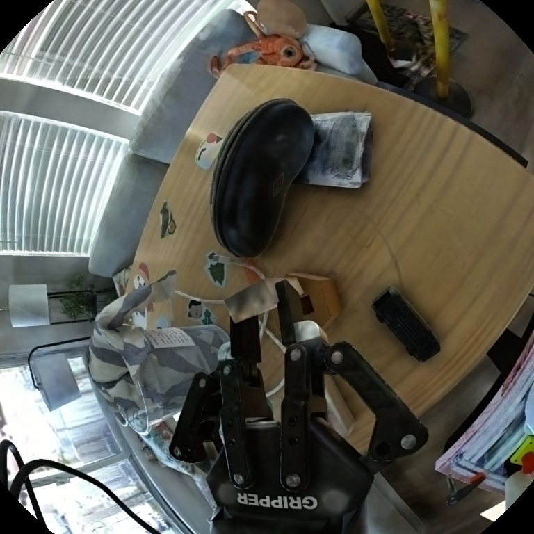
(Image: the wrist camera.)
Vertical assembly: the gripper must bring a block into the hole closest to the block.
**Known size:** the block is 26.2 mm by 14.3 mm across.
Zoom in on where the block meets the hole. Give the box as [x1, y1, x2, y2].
[180, 200, 340, 360]
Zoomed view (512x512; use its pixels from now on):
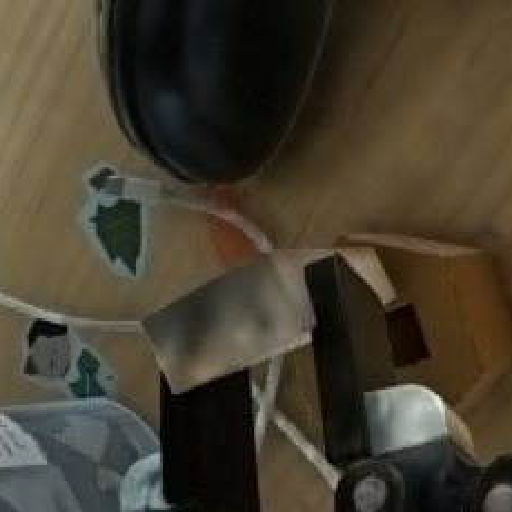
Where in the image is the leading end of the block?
[341, 295]
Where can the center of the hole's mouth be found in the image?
[374, 345]
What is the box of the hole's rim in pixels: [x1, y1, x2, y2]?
[322, 299, 431, 387]
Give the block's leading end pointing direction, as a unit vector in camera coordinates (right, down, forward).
[0.35, 0.04, 0.94]
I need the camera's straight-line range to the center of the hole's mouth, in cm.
19.8 cm
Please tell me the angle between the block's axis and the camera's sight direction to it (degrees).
16
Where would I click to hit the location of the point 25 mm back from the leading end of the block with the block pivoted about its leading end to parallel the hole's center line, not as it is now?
[287, 304]
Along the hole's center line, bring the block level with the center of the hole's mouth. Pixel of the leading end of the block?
[353, 293]
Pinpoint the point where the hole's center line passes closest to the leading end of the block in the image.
[363, 348]
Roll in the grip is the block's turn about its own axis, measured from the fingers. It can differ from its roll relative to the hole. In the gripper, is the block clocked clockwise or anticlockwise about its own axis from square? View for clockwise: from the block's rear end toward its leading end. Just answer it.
Anticlockwise
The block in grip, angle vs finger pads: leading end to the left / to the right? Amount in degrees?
1 deg left
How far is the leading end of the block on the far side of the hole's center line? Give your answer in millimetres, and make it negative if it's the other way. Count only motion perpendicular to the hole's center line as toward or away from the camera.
3
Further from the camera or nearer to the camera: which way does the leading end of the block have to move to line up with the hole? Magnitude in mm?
3 mm nearer
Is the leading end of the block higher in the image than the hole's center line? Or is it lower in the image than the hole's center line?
Higher
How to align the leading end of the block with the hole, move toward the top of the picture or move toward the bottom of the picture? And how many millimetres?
15 mm down
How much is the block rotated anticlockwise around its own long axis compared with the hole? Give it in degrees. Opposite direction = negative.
8
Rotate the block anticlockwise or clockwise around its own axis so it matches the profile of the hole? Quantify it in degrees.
8 deg clockwise
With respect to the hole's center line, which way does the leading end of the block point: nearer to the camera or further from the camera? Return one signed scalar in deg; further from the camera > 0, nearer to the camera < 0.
14
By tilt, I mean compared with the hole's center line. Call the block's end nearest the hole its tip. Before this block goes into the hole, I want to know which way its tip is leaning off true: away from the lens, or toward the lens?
Away from the lens
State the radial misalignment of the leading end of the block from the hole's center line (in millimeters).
15
